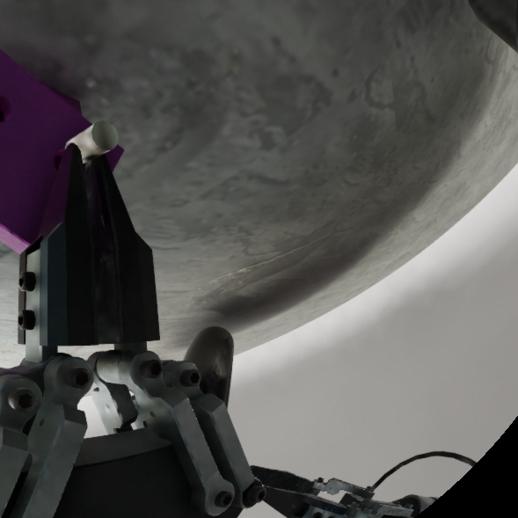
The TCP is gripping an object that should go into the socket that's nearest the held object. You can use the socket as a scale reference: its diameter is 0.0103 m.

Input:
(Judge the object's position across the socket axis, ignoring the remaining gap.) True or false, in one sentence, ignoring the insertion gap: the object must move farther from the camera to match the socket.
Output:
True, it must move farther from the camera.
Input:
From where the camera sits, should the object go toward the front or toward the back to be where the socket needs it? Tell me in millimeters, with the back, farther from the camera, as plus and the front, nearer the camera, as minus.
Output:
+3.2 mm
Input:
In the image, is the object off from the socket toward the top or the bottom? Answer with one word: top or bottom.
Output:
top
